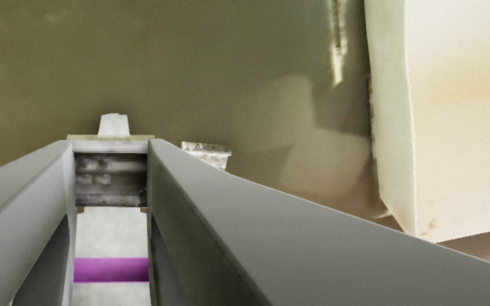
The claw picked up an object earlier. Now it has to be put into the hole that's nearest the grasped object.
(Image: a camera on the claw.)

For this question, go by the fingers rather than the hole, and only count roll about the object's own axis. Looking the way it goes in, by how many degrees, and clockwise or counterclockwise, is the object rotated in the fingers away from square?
It's rotated 3° clockwise away from square.

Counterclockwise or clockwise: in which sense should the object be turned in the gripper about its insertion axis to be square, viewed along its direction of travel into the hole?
Counterclockwise

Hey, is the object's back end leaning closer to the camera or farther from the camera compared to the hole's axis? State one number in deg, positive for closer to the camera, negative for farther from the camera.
-1

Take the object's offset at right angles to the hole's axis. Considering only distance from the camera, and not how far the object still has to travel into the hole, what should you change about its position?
Move it closer to the camera

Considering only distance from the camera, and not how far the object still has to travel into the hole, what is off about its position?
It is too far from the camera

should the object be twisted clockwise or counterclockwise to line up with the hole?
counterclockwise

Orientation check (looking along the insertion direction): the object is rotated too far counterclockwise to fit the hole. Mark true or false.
False

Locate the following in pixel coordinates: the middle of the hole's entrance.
(110,269)

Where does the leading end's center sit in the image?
(111,203)

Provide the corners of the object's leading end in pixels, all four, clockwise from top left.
(72,196), (153,197), (153,210), (69,208)

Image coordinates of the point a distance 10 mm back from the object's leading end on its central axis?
(110,156)

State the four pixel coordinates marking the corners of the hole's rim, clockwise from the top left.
(66,258), (154,258), (156,281), (63,282)

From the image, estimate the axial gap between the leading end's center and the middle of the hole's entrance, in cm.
1.43 cm

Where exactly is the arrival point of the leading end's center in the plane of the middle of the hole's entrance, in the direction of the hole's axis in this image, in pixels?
(113,261)
